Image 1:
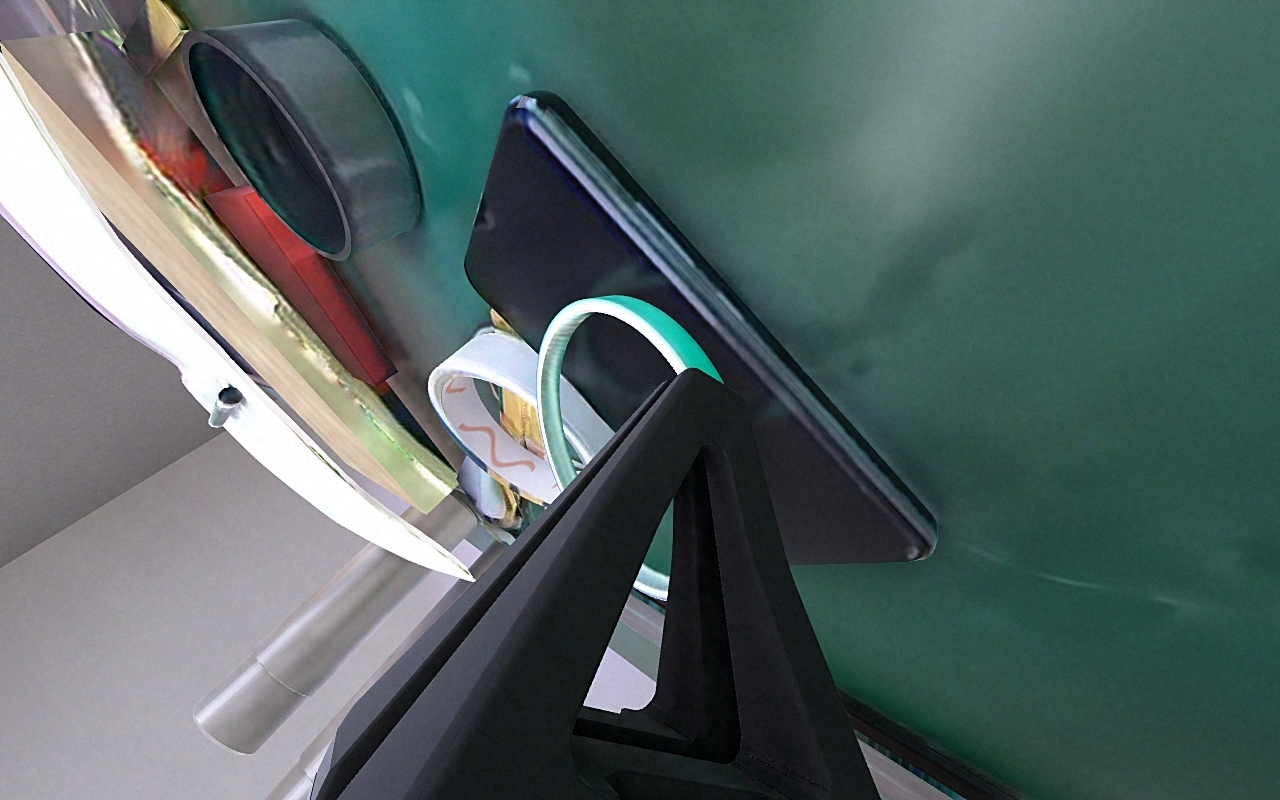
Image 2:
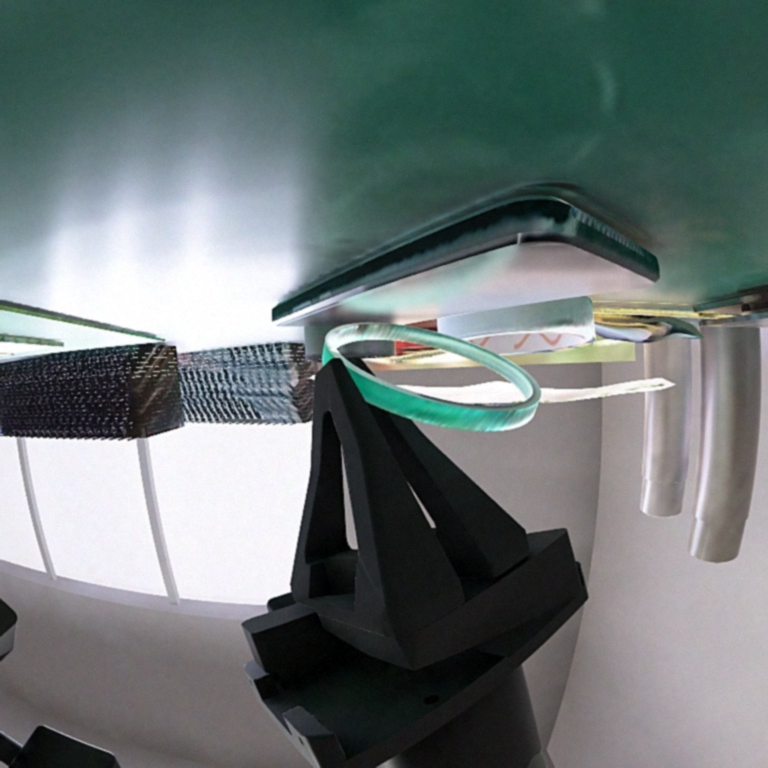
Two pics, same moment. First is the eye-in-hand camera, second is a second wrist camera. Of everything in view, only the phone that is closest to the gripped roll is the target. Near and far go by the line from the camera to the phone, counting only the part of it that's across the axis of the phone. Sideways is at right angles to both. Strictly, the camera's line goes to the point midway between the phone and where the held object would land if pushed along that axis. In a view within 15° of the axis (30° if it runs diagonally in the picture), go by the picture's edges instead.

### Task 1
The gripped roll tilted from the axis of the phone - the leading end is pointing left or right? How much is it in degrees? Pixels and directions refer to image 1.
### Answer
Right, 24 degrees
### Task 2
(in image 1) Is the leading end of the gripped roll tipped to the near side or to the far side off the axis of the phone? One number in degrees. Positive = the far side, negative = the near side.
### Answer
7
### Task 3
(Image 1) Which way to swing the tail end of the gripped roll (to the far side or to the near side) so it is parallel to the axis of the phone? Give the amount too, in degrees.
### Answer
Far side, 7 degrees
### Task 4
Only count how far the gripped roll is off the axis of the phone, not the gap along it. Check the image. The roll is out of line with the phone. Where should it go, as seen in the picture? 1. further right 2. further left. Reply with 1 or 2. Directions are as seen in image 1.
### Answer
2
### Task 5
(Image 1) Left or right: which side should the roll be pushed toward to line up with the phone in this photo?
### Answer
left
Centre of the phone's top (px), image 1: [664, 397]
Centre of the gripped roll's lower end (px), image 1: [630, 446]
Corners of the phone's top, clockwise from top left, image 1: [509, 77], [949, 563], [748, 569], [457, 275]
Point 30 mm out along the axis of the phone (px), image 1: [607, 467]
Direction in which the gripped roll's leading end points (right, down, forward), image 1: [0.76, -0.26, 0.60]
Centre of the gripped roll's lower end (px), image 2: [435, 357]
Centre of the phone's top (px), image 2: [428, 304]
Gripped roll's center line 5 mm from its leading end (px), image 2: [432, 369]
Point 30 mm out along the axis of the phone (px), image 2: [432, 384]
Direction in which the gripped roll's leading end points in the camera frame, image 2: [0.21, -0.90, -0.38]
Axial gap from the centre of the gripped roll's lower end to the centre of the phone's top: 20 mm
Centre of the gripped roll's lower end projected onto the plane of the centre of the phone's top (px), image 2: [432, 304]
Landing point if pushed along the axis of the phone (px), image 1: [666, 401]
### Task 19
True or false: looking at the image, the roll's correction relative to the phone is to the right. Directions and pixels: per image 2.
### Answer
False
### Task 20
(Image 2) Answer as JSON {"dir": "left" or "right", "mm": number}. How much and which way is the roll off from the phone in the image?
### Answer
{"dir": "right", "mm": 2}
